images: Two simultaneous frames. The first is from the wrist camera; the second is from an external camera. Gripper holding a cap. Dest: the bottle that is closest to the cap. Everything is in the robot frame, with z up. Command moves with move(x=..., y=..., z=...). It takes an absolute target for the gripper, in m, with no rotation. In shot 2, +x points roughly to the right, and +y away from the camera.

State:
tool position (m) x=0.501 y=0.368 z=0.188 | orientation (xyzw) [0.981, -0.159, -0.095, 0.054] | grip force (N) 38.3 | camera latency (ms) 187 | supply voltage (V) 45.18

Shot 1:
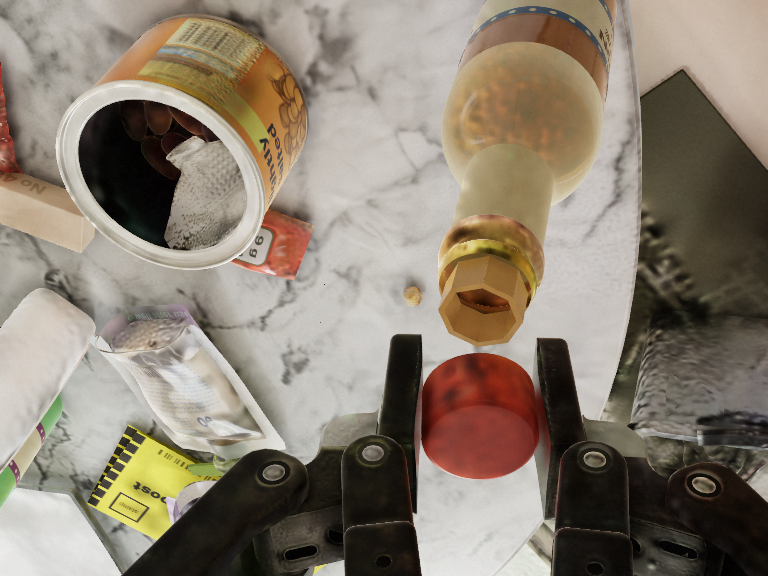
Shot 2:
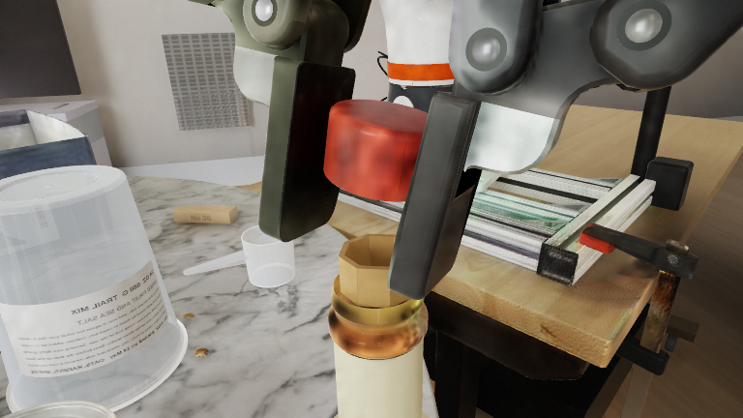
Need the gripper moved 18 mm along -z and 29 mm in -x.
move(x=0.472, y=0.368, z=0.170)
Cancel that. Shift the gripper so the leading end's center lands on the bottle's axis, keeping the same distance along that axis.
move(x=0.500, y=0.373, z=0.188)
